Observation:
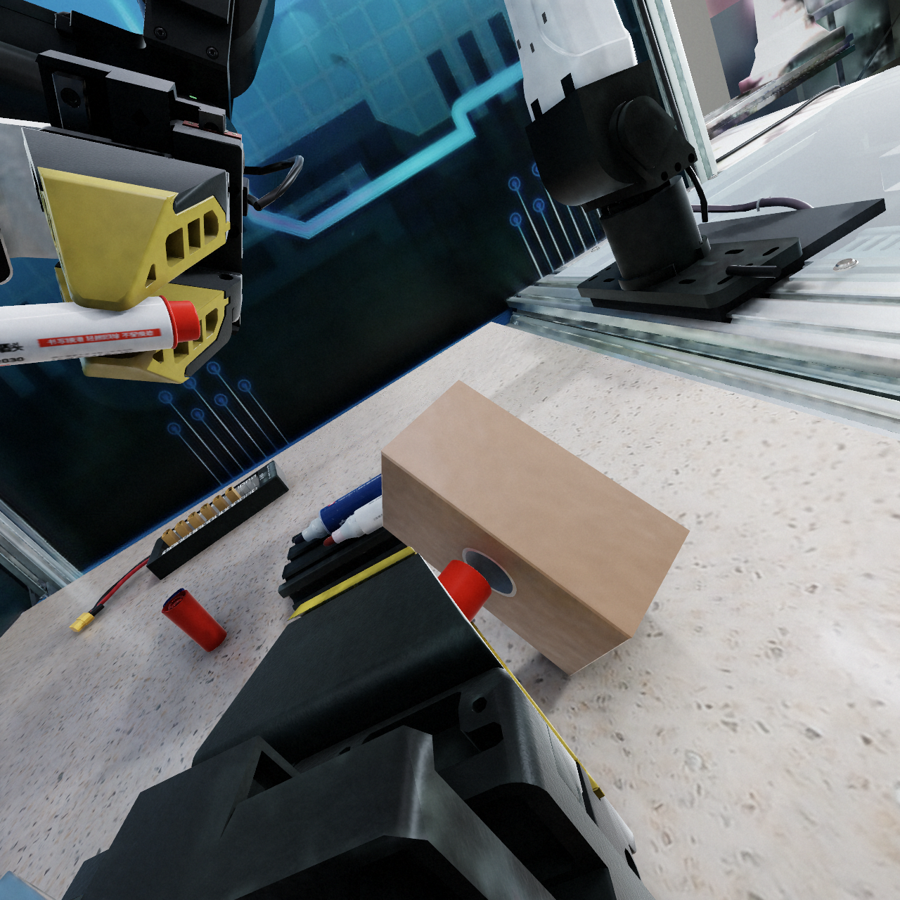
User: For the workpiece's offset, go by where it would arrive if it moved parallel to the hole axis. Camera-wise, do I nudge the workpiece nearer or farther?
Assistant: farther

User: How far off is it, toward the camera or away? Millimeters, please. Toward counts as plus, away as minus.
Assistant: +2.8 mm

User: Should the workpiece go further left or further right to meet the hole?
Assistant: right

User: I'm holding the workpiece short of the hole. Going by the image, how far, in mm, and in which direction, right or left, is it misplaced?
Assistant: 3.3 mm, left
